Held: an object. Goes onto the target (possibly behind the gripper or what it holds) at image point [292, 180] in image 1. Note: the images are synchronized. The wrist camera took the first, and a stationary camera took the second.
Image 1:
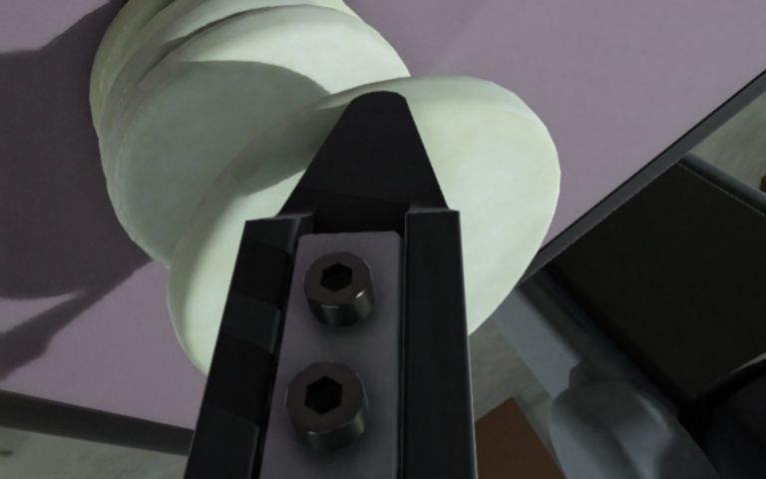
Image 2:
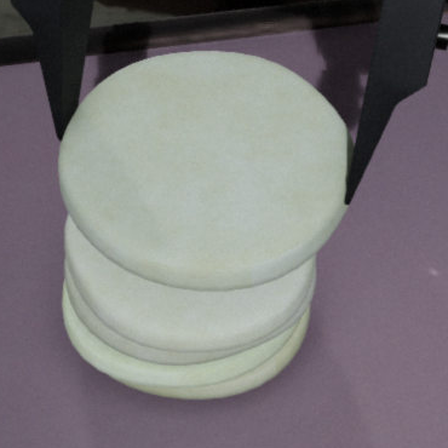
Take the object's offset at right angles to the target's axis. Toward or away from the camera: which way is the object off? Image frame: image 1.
Toward the camera

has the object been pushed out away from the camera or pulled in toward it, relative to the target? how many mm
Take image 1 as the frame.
pulled in toward the camera, 5.2 mm

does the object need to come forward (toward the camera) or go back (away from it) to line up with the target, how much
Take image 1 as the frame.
back, 5.2 mm

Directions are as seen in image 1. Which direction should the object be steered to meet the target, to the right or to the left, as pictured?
It should be steered to the left.

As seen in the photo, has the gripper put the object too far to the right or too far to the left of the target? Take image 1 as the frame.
It has put it too far to the right.
